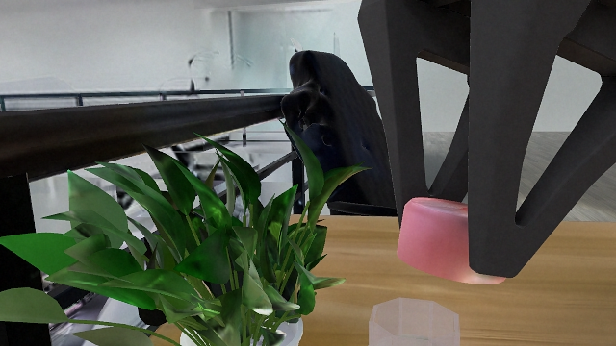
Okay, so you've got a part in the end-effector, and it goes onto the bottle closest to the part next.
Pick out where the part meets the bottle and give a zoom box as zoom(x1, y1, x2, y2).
zoom(300, 96, 550, 346)
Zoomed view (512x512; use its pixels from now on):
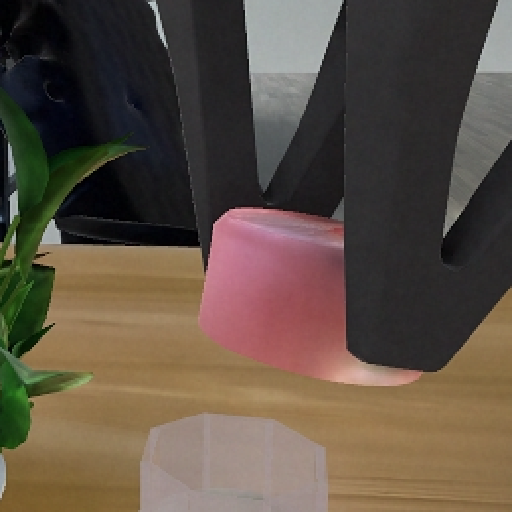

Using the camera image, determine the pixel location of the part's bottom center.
(306, 342)

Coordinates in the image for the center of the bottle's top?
(233, 454)

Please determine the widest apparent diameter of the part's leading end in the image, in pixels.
230 px

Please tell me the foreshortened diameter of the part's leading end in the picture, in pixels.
58 px

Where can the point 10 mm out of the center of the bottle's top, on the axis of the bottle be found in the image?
(235, 389)

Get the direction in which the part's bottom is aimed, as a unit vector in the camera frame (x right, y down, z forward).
[-0.15, 0.98, 0.13]

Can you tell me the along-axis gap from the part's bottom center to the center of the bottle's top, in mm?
14 mm

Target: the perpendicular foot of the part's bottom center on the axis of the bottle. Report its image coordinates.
(235, 361)

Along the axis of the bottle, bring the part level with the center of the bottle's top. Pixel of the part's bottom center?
(302, 431)

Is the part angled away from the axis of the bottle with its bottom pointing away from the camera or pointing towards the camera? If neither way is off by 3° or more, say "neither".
Towards

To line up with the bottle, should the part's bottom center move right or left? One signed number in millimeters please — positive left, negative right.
10

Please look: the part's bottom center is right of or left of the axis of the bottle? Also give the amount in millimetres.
Right, 10 mm

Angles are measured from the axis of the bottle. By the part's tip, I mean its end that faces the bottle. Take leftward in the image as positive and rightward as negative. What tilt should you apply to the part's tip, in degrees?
-8°

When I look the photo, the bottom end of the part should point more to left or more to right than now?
right

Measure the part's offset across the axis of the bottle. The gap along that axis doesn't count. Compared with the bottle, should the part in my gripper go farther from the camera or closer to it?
It should go closer to the camera.
